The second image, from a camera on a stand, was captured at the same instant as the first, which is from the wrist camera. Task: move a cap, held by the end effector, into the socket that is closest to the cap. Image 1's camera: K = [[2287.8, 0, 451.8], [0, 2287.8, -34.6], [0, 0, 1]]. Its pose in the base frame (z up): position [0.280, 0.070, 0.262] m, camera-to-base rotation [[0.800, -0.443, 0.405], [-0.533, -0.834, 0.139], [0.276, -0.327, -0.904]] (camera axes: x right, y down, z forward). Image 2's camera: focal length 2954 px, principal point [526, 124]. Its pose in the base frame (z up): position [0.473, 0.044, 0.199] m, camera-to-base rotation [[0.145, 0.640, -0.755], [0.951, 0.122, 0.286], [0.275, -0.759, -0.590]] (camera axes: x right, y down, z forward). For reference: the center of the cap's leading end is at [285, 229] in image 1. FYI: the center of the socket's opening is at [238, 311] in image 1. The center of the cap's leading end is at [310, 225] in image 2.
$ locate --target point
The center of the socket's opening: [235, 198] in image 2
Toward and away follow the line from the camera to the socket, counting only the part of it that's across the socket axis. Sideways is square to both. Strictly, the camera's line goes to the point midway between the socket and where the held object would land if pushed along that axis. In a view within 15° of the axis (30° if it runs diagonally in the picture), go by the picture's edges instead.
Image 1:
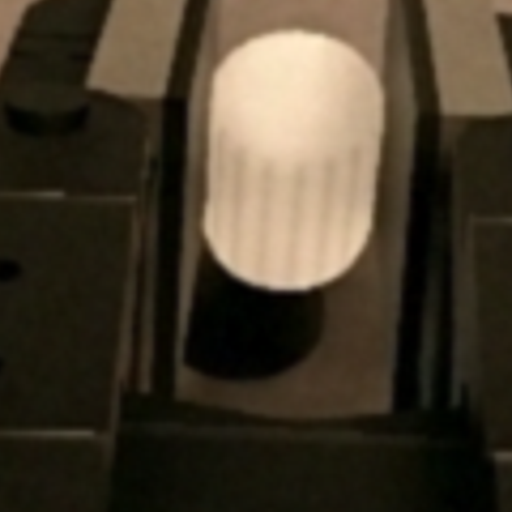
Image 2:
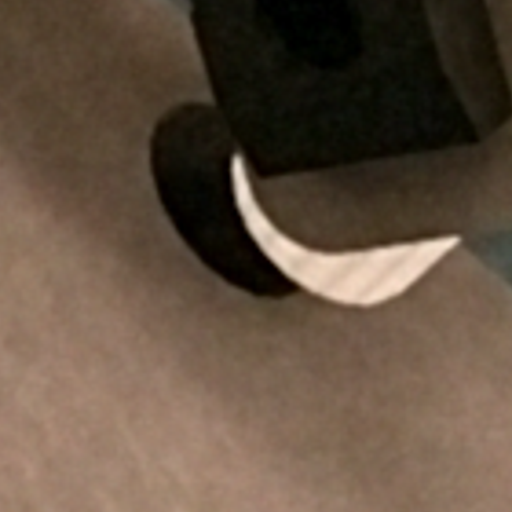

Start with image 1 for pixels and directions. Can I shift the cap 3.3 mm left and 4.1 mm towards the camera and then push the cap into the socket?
No. Swing the cap's tail end 7° away from the camera, pivoting on its leading end. Then make that move, and push it straight in.
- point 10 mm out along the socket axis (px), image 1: [244, 228]
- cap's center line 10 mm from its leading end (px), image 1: [291, 155]
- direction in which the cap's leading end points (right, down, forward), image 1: [-0.10, 0.67, 0.73]
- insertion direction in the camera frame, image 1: [-0.11, 0.75, 0.65]
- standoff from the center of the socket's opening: 5.8 mm
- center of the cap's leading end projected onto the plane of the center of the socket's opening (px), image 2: [248, 268]
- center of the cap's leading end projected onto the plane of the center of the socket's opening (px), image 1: [281, 276]

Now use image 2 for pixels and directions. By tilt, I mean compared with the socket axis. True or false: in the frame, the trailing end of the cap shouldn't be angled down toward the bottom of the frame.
False
